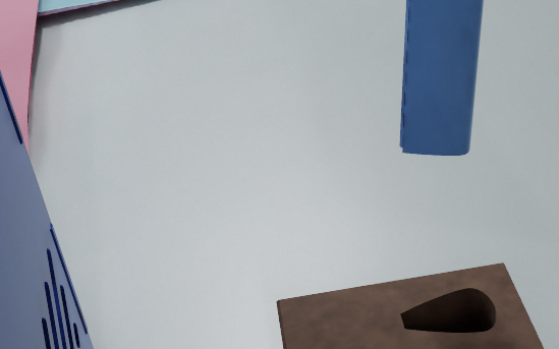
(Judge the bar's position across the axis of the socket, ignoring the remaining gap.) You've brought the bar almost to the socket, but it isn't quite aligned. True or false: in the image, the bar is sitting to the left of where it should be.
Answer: True
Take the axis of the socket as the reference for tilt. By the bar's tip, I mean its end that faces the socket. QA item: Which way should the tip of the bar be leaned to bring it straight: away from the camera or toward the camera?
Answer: The tip should be leaned 4.2° away from the camera.
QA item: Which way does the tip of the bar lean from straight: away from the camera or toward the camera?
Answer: The tip leans 4.2° toward the camera.
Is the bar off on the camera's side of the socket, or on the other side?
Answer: the other side
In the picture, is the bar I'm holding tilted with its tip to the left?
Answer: Yes
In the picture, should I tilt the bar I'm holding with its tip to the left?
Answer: No
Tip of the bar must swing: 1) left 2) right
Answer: 2
